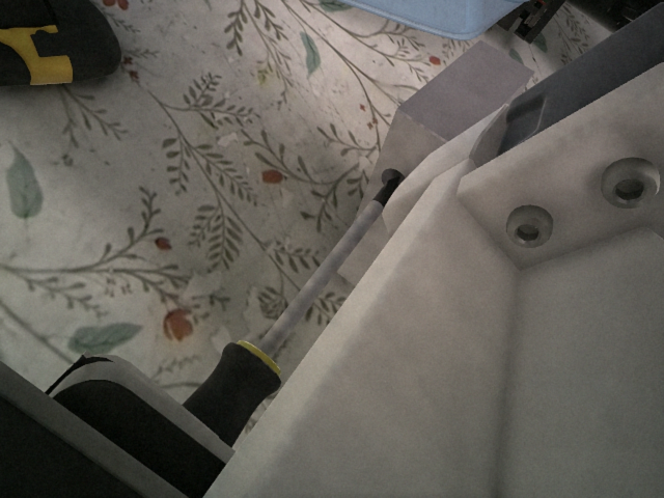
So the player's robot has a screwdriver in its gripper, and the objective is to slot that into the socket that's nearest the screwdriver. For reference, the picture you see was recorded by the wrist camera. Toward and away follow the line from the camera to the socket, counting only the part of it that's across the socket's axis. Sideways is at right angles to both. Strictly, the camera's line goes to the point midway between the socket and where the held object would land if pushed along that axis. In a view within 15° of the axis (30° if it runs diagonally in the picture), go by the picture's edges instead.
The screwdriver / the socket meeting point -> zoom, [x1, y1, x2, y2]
[340, 130, 450, 240]
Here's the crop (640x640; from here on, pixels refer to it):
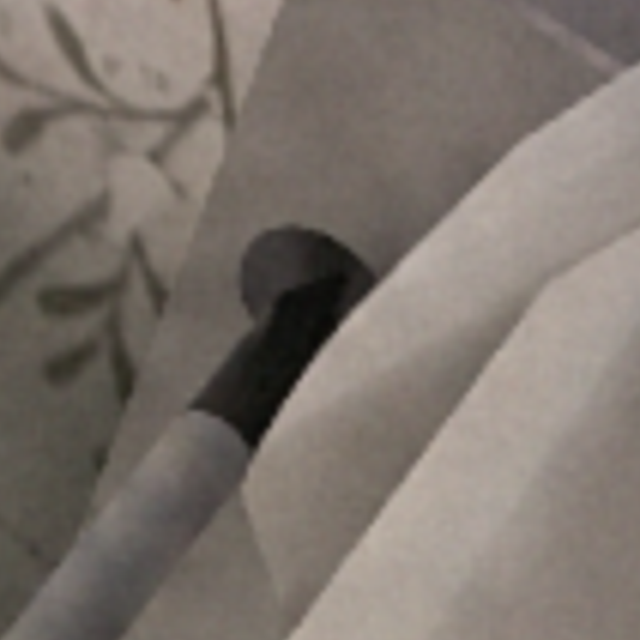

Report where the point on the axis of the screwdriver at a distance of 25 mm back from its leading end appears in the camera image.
[115, 569]

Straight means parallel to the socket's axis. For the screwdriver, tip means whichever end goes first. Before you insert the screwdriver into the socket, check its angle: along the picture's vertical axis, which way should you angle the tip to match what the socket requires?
Down

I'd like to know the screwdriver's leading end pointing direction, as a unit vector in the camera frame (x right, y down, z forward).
[0.56, -0.71, 0.42]

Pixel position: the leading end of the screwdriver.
[341, 277]

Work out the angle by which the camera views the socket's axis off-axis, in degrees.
47°

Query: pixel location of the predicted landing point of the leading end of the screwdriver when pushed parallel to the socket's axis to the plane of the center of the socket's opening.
[349, 270]

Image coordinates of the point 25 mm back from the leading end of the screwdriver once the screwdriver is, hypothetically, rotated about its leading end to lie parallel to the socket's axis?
[101, 511]

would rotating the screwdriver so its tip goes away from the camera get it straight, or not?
yes

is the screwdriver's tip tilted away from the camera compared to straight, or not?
no

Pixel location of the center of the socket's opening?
[313, 302]

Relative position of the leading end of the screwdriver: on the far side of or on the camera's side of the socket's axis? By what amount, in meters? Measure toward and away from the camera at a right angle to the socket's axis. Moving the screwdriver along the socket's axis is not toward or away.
camera's side, 0.0041 m

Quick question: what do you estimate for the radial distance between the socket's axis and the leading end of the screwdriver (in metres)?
0.0041 m
